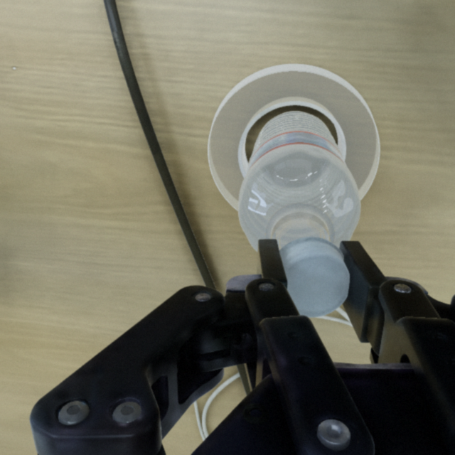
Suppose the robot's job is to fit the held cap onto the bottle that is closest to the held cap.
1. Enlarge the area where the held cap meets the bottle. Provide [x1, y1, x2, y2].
[220, 180, 370, 330]
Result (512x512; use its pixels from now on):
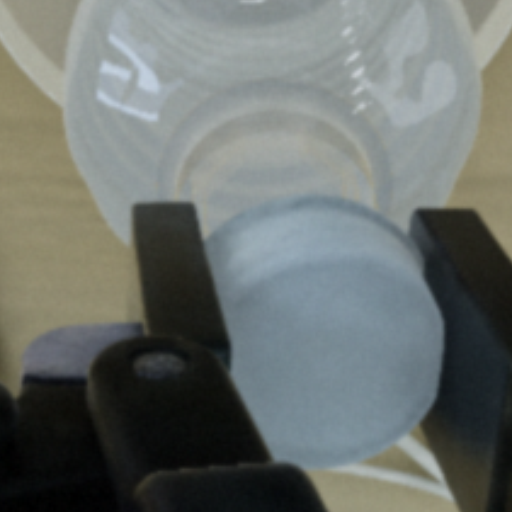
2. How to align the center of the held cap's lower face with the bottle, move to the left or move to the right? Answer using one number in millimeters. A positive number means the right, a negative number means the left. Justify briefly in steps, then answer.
Leading end at (302, 312), bottle at (275, 226)
Gap along the axis ≈ 20.6 mm
Pushed straight on, it lands at (294, 232)
Its miss has a component of 18.3 px to the right
Scale that way ≈ 8.17 px/mm
Offset = 18.3 / 8.17 = 2.2 mm
=> -2.2
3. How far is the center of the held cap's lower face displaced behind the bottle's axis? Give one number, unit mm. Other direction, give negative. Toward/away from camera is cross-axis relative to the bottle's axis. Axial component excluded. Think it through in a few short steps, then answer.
Leading end at (302, 312), bottle at (275, 226)
Gap along the axis ≈ 20.6 mm
Pushed straight on, it lands at (294, 232)
Its miss has a component of 7.4 px away from the viewer
Scale that way ≈ 7.3 px/mm
Offset = 7.4 / 7.3 = 1.0 mm
=> 1.0
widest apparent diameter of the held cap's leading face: 261 px
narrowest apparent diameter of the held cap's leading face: 226 px
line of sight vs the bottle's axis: 25°
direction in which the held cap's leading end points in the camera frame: [0.00, -0.38, 0.93]
